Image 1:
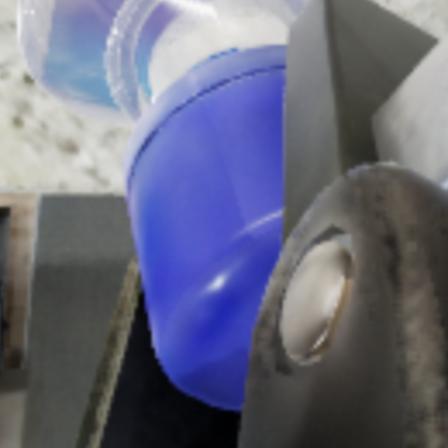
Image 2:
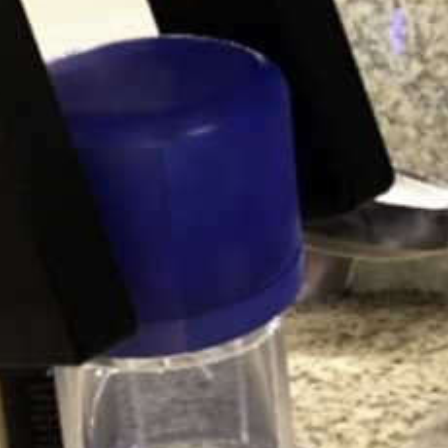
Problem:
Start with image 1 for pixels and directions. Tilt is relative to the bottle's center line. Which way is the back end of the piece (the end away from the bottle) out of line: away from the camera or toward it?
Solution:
Away from the camera
